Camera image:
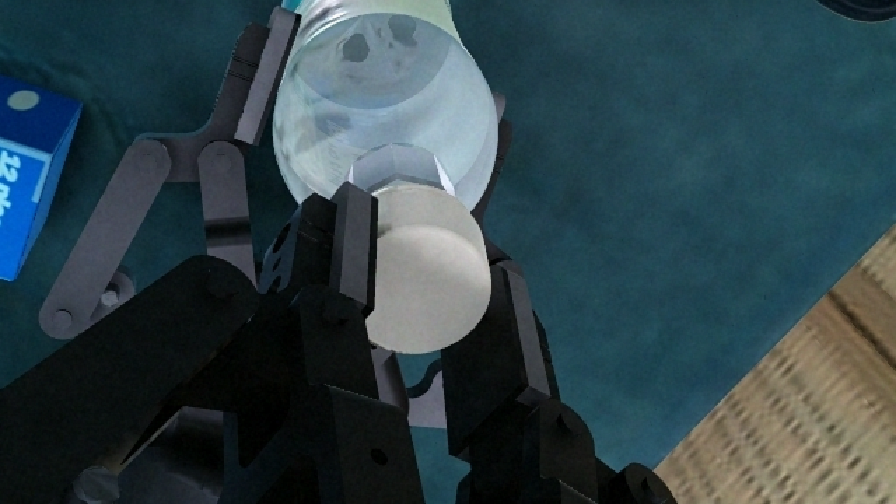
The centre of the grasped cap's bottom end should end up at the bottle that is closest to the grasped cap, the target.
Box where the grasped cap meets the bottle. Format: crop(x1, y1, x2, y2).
crop(310, 150, 520, 360)
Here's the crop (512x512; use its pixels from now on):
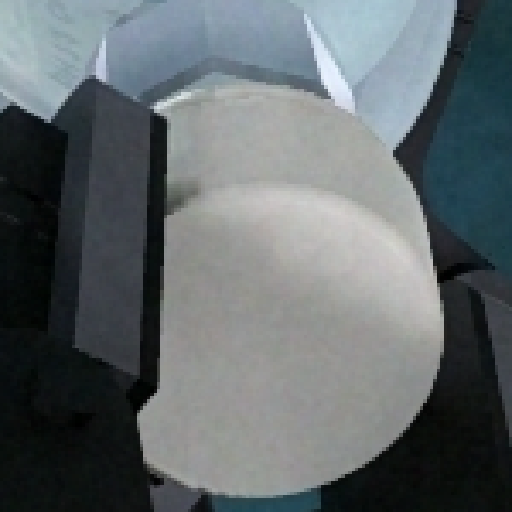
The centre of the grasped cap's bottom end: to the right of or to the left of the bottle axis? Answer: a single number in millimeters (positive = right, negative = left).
0
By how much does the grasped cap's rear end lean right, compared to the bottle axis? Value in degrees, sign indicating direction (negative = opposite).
-1
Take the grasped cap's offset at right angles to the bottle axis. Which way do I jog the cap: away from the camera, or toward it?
toward
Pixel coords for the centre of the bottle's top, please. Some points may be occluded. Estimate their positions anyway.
[228, 188]
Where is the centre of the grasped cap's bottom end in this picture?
[243, 235]
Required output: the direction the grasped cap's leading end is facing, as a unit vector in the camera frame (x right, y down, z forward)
[-0.11, -0.50, 0.86]
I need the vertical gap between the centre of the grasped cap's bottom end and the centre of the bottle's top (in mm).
3
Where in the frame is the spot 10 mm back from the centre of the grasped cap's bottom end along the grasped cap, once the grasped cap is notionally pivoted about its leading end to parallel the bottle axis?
[254, 296]
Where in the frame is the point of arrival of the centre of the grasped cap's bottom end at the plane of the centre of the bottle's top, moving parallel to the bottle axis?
[240, 218]
